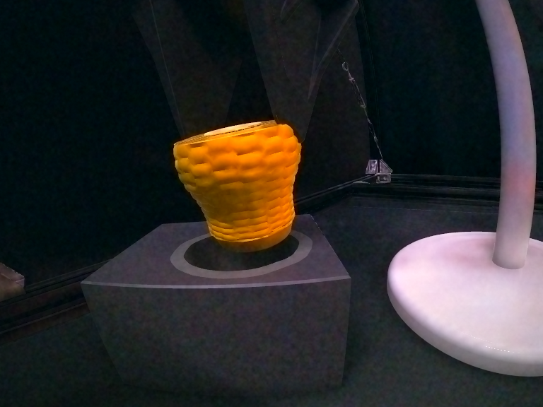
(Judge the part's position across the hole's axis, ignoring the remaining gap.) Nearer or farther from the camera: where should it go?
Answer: nearer
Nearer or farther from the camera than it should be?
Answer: farther
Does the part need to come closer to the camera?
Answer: Yes.
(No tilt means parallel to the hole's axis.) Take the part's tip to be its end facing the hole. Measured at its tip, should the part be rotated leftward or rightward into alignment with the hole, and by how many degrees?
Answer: Leftward, 6.6°
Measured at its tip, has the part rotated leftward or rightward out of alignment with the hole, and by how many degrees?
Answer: Rightward, 6.6°
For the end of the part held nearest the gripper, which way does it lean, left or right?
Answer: left
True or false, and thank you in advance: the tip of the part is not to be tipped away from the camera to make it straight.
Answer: True
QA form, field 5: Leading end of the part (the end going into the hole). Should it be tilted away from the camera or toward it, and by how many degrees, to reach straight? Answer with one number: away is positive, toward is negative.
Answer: -10.1°
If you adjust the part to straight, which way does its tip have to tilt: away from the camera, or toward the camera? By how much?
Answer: Toward the camera, 10.1 degrees
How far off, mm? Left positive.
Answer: -5.0 mm
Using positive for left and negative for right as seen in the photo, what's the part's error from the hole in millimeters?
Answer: -5.0 mm
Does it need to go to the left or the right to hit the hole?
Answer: left
